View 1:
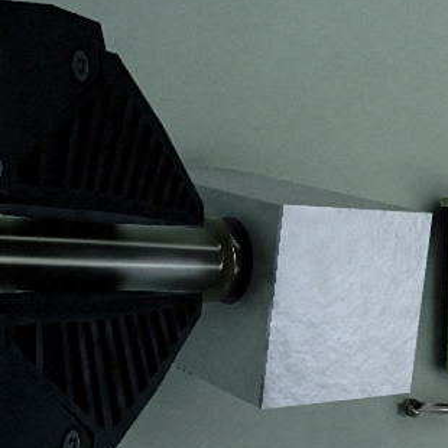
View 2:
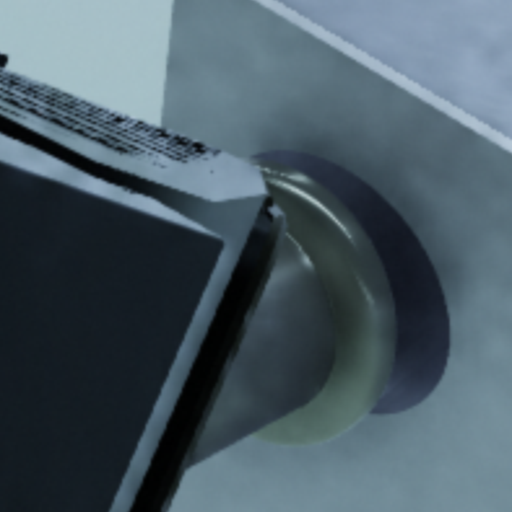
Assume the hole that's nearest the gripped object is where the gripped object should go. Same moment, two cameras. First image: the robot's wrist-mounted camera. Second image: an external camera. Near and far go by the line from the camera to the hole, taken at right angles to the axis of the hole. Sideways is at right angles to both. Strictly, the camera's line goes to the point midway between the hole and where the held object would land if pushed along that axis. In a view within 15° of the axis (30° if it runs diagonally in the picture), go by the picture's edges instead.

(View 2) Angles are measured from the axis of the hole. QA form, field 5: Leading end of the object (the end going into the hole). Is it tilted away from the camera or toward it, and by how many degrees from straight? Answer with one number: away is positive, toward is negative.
7.9°
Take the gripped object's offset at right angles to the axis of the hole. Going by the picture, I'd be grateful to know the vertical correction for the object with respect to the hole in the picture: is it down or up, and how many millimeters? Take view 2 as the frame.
Down, 1.2 mm
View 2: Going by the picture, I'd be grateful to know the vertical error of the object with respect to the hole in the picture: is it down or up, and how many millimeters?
Up, 1.2 mm
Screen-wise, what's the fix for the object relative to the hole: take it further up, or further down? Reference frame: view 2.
Take it further down on the screen.
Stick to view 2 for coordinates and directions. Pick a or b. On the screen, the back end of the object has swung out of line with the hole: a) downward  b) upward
b
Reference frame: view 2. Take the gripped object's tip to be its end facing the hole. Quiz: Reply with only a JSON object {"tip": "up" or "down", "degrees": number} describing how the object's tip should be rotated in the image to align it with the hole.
{"tip": "up", "degrees": 7.5}
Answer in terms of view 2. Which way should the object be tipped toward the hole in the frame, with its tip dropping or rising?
rising
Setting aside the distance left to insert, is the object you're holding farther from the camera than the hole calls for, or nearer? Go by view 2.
Nearer
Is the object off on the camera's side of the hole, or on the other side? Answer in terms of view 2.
the camera's side
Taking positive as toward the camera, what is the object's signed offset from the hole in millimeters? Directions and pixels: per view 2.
+1.3 mm
